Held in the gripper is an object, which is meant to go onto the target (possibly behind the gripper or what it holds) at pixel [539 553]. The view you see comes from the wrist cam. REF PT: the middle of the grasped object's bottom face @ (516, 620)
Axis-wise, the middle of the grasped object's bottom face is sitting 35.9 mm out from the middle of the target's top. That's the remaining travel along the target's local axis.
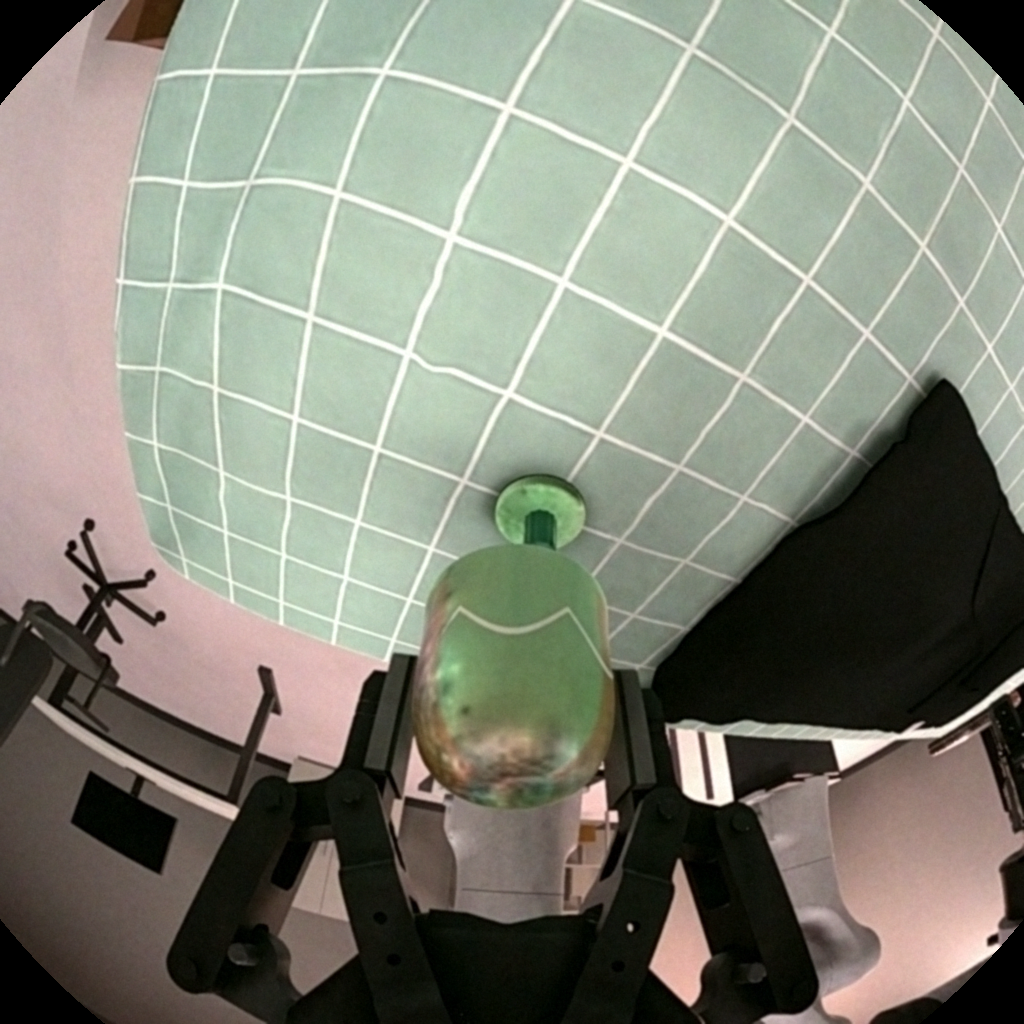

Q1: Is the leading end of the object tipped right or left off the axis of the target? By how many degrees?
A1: 2 degrees left
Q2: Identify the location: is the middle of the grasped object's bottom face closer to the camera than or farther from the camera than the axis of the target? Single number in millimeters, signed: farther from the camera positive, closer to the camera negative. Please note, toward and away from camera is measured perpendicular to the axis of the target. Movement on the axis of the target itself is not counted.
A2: -4
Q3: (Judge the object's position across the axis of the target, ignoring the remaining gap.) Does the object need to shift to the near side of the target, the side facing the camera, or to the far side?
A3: far
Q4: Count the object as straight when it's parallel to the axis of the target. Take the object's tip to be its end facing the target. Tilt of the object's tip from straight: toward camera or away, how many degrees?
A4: Away, 13°
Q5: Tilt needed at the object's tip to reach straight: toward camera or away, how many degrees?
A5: Toward, 13°
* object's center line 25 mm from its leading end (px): (514, 675)
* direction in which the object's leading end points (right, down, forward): [0.02, -0.45, 0.89]
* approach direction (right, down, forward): [0.06, -0.64, 0.76]
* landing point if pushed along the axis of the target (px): (521, 545)
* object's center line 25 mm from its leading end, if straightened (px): (511, 686)
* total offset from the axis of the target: 8 mm
